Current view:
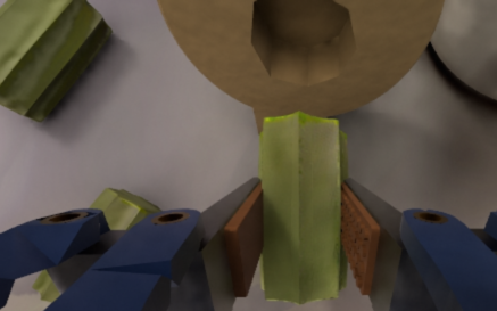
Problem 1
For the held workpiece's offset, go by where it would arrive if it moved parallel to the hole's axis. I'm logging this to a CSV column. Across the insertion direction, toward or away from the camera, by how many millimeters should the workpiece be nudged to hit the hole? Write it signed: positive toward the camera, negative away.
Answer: 11.7

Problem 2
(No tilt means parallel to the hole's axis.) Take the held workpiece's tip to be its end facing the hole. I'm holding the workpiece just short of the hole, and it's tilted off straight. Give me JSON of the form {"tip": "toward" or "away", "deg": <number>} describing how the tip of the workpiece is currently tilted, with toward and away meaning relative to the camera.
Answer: {"tip": "toward", "deg": 6}

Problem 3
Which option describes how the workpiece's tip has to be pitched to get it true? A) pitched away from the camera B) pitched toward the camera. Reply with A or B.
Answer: A

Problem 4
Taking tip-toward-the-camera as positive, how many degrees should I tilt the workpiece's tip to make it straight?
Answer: -6 degrees
